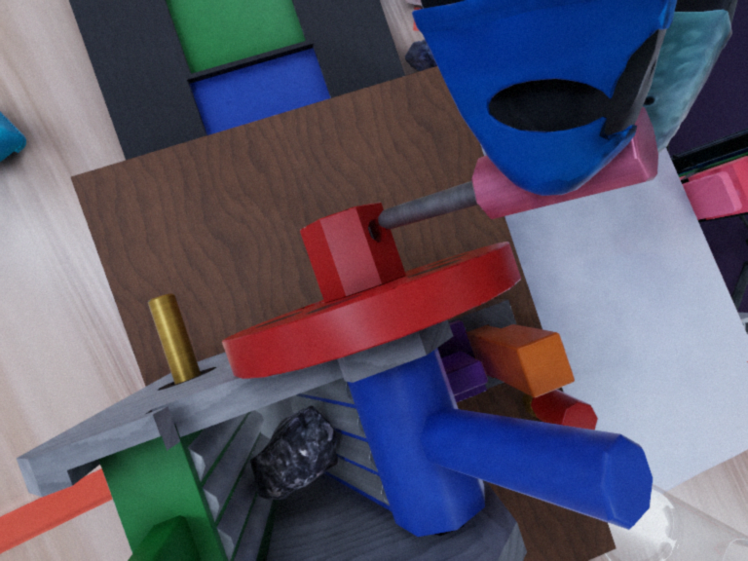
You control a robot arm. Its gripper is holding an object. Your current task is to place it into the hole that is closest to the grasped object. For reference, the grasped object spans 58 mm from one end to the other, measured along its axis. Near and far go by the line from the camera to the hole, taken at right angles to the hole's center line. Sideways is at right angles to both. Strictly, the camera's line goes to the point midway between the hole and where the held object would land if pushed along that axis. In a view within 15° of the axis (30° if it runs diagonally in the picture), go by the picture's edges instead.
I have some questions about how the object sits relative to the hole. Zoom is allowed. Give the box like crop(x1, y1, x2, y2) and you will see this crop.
crop(360, 160, 490, 290)
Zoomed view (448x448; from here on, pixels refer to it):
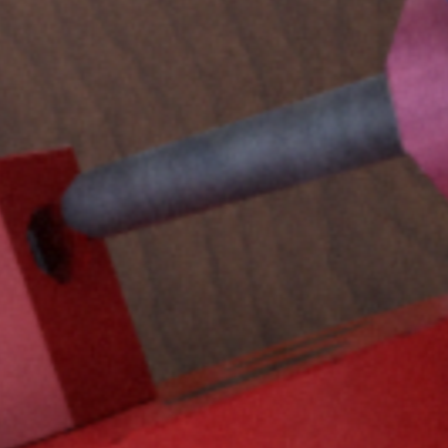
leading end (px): (75, 210)
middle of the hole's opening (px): (59, 243)
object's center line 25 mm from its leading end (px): (367, 122)
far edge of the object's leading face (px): (94, 201)
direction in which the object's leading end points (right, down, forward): [-0.69, 0.11, 0.72]
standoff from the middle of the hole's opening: 0.9 mm
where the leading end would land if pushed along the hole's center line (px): (67, 214)

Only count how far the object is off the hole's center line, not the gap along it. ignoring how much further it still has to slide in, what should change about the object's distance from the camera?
make it closer

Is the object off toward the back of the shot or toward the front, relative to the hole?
Toward the back

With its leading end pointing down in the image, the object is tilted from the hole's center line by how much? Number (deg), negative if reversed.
-6

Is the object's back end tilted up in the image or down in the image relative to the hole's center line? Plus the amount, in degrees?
down, 6 degrees

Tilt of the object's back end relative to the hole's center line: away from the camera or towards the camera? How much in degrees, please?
0 degrees
